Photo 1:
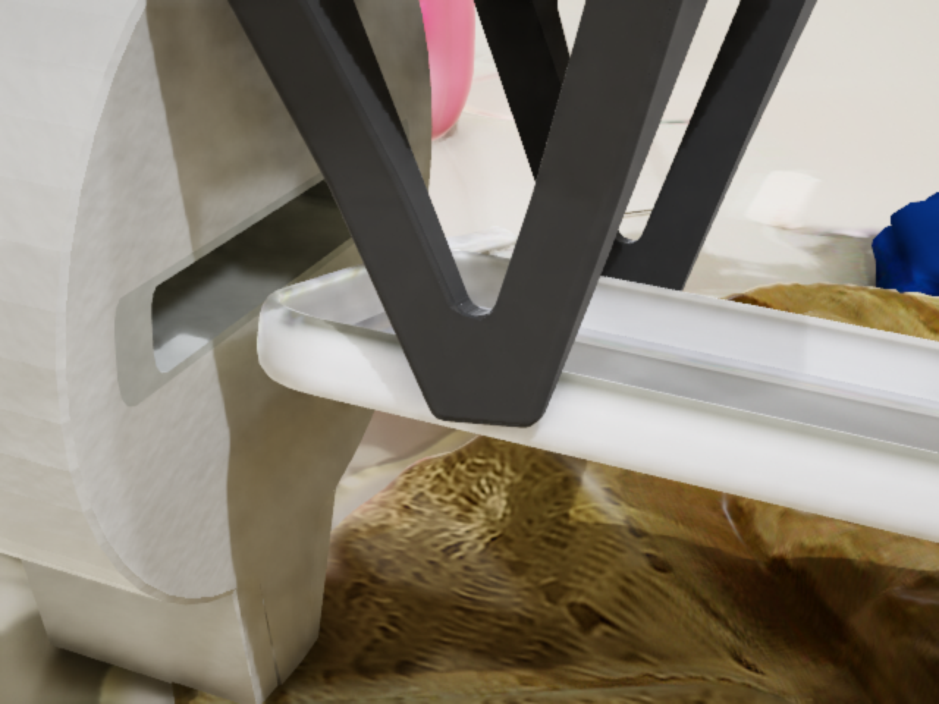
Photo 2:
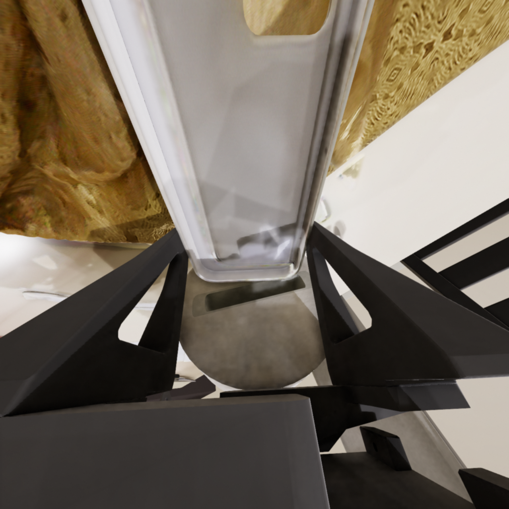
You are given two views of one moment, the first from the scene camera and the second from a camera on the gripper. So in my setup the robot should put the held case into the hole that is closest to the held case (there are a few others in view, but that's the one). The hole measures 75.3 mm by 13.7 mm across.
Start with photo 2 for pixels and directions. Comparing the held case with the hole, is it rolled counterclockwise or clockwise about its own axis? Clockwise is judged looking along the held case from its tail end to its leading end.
Clockwise
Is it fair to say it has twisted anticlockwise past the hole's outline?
No
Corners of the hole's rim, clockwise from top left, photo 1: (149,290), (389,137), (387,210), (155,381)
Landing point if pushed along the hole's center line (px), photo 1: (296,290)
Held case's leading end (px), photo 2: (249,276)
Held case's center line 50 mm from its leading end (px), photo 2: (245,219)
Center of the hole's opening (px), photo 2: (256,291)
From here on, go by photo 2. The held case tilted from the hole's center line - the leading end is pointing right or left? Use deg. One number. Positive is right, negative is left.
1
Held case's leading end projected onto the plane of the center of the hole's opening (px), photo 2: (249,282)
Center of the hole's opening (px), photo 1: (286,244)
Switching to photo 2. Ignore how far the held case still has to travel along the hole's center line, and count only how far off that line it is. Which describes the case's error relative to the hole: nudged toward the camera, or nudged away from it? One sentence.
It's nudged away from the camera.
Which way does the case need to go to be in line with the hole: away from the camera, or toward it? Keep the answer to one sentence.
It needs to go toward the camera.
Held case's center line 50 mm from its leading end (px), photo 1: (635,363)
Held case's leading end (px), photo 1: (334,299)
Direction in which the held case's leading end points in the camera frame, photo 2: [0.01, 0.71, 0.70]
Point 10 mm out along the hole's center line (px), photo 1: (343,256)
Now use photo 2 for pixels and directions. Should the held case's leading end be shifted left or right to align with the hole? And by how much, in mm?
Right, 5.4 mm
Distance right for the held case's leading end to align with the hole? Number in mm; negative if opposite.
5.4
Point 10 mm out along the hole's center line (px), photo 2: (256,283)
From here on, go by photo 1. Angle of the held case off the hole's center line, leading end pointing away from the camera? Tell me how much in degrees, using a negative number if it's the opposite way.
-1
